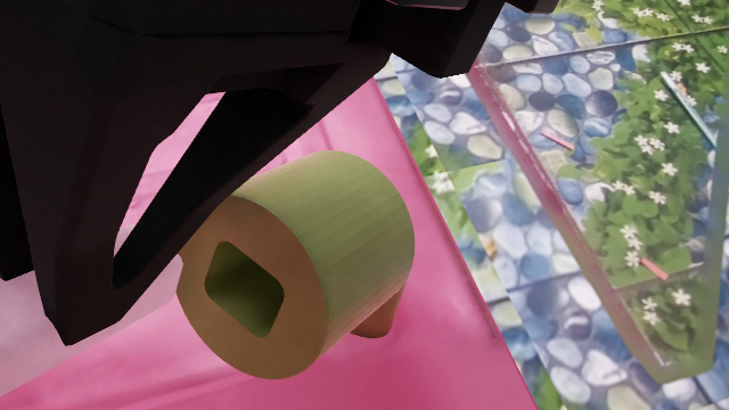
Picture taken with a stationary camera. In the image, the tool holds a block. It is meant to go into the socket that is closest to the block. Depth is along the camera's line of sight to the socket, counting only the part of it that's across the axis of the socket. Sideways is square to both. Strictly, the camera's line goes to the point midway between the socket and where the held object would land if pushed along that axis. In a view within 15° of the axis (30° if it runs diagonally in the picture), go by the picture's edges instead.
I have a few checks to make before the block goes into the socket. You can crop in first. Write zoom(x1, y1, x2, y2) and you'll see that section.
zoom(0, 10, 400, 410)
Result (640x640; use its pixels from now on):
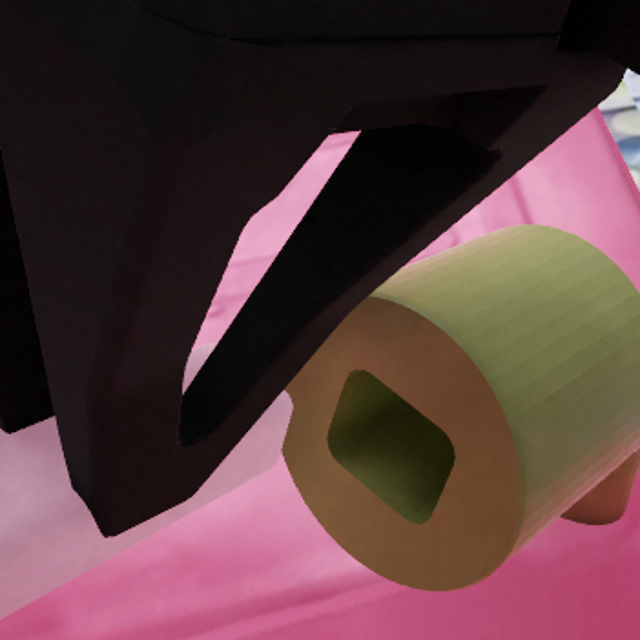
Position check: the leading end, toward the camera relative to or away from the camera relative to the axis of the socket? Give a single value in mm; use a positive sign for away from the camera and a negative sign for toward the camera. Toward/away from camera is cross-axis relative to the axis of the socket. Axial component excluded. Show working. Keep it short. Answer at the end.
Leading end at [251, 400], socket at [388, 447]
Gap along the axis ≈ 14.8 mm
Pushed straight in, it lands at [325, 366]
Its miss has a component of 17.3 px away from the camera
Scale that way ≈ 4.47 px/mm
Offset = 17.3 / 4.47 = 3.9 mm
Final answer: 3.9
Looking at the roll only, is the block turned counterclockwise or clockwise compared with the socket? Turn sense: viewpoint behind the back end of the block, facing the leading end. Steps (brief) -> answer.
Across its leading end, its midline runs from [211, 370] to [292, 431]
Matched to the socket, that would run from [211, 368] to [292, 433]
So it's rolled about 2° counterclockwise
Final answer: counterclockwise
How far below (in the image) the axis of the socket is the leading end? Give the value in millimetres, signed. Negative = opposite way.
-15.5
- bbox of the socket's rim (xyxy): [326, 369, 455, 524]
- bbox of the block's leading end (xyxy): [203, 334, 303, 466]
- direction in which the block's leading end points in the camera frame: [0.48, -0.28, 0.83]
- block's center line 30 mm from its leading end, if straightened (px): [59, 491]
